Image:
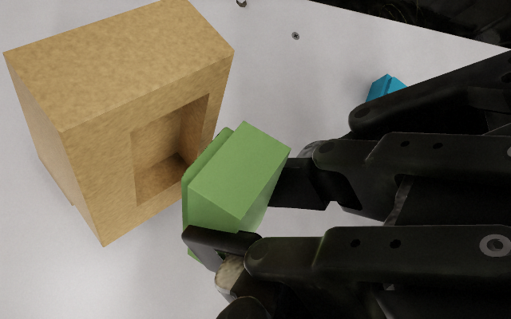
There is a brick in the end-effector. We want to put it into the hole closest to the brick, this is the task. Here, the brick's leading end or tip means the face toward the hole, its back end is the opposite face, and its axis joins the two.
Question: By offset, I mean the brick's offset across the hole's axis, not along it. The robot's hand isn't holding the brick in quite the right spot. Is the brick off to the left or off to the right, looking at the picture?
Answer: It's off to the right.
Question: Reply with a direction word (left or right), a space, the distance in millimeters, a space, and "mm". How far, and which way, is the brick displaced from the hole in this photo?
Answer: right 2 mm
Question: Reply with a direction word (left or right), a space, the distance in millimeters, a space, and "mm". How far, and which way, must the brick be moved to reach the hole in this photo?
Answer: left 2 mm
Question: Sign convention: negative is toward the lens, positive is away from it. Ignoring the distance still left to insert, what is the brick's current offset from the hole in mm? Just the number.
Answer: -5
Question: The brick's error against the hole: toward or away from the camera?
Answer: Toward
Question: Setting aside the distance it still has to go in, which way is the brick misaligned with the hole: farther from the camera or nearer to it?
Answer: Nearer
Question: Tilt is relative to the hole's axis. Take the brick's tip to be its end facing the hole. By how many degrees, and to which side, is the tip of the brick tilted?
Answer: 18° to the left
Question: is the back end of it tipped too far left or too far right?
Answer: right
